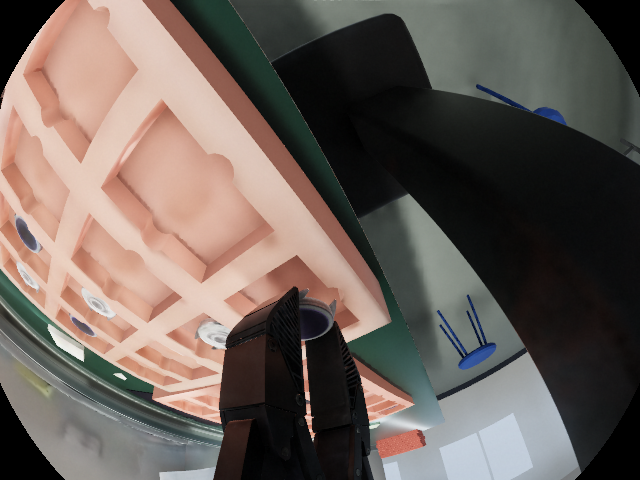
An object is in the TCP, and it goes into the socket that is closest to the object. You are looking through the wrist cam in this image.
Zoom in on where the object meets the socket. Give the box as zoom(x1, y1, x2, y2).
zoom(200, 200, 420, 420)
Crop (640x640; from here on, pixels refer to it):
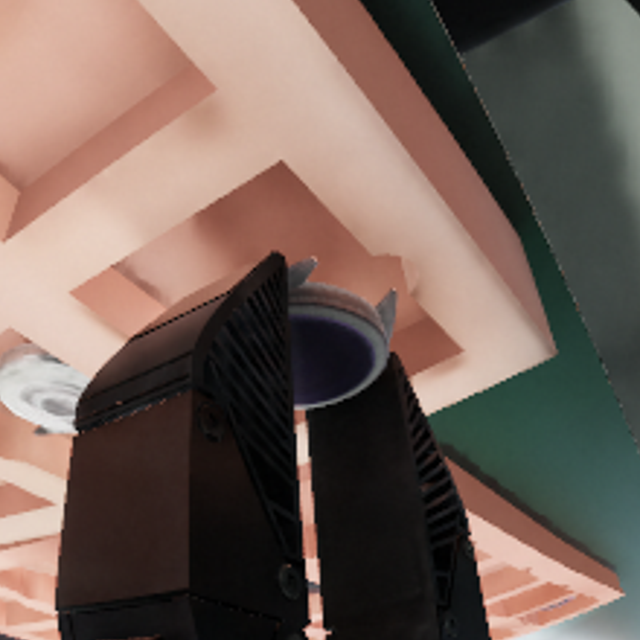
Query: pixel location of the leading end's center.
(291, 329)
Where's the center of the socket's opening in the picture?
(280, 328)
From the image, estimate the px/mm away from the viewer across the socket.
2.6
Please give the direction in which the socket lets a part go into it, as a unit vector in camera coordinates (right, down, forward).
[-0.11, -0.59, 0.80]
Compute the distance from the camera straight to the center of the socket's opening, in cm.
16.4 cm
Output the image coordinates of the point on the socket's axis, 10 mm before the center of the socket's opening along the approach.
(282, 364)
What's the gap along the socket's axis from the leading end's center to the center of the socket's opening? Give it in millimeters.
1.6 mm
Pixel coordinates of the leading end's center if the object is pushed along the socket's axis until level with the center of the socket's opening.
(291, 324)
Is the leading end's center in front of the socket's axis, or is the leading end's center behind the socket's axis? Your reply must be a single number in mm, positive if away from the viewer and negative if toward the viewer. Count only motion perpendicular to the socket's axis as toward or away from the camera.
-1.5
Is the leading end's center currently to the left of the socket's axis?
no
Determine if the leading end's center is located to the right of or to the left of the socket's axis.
right
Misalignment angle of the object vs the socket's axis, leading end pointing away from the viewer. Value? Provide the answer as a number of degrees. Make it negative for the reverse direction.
1
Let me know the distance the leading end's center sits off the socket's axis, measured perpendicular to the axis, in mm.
3.1 mm
